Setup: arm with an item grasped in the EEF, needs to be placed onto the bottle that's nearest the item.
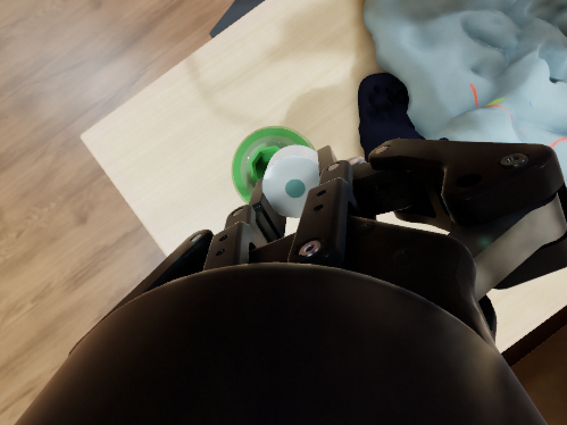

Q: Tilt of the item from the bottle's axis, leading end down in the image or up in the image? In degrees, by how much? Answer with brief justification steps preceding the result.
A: Leading end at (296, 173)
20 mm back along its center line: (295, 188)
If it were straight, that would be at (297, 172)
The difference has a component of 15.6 px down in the image
At about 2.25 px/mm, that's 15.6 / 2.25 = 6.9 mm
Its rear end leans asin(6.9 / 20) = 20° that way, so its leading end points up in the image
=> up, 20°

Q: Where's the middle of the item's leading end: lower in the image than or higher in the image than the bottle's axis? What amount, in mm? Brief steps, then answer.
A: Leading end at (296, 173), bottle at (270, 167)
Gap along the axis ≈ 18.0 mm
Pushed straight on, it lands at (296, 174)
Its miss has a component of 6.7 px down in the image
Scale that way ≈ 1.8 px/mm
Offset = 6.7 / 1.8 = 3.7 mm
=> lower, 3.7 mm
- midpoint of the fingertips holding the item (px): (301, 179)
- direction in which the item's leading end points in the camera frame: [0.05, -0.33, 0.94]
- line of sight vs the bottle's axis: 4°
